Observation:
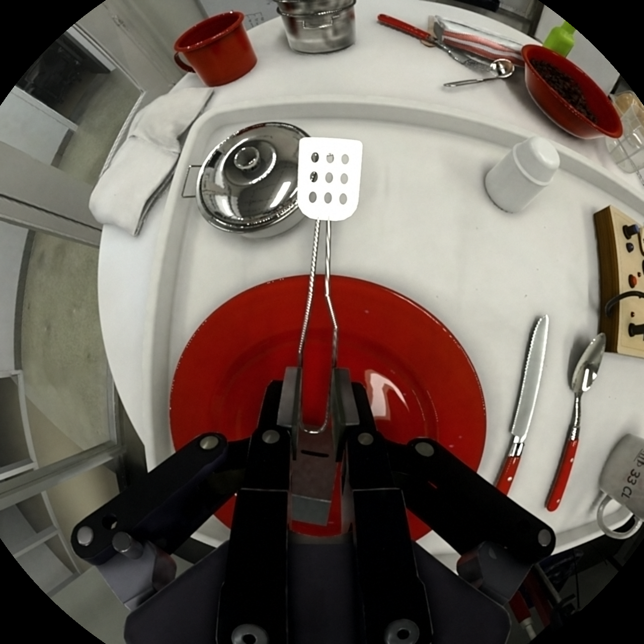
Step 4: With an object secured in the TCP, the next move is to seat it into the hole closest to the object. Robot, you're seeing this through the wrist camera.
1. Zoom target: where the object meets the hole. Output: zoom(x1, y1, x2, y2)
zoom(200, 300, 420, 520)
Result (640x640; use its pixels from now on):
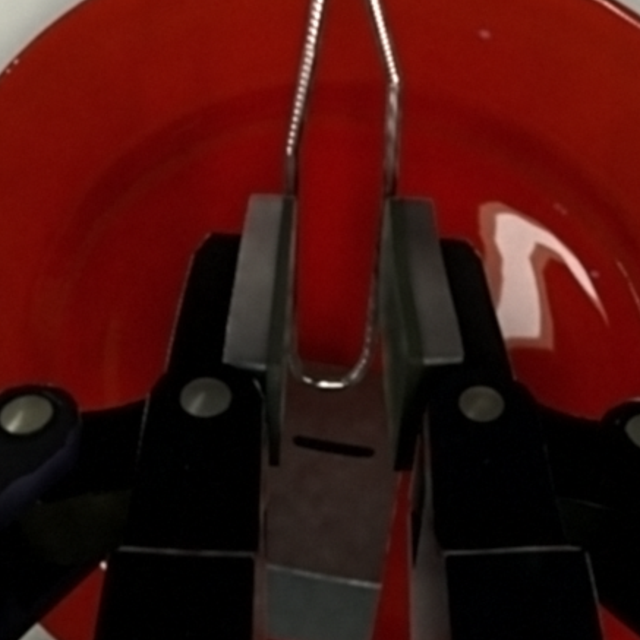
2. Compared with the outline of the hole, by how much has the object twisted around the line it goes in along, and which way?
Anticlockwise, 10°.
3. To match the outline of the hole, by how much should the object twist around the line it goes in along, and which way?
Clockwise, 10°.
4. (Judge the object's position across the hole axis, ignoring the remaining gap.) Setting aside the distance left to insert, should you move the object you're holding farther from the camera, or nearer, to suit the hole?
Farther
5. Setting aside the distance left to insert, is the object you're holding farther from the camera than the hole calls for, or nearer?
Nearer
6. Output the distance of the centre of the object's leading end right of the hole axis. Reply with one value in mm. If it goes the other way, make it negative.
-2.2
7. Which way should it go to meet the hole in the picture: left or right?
Right
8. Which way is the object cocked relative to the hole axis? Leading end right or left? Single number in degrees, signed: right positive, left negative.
0
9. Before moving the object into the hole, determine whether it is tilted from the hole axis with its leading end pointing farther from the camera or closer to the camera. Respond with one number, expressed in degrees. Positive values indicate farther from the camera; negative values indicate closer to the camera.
-1
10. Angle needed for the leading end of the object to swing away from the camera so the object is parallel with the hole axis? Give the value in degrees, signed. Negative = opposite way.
+1
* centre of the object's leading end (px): [326, 387]
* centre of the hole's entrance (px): [333, 447]
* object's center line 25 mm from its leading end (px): [335, 268]
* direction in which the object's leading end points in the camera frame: [-0.07, 0.96, 0.26]
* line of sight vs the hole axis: 45 degrees
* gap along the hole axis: 23.1 mm
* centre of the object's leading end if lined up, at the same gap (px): [340, 361]
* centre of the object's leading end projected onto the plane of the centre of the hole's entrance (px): [319, 474]
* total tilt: 1 degree
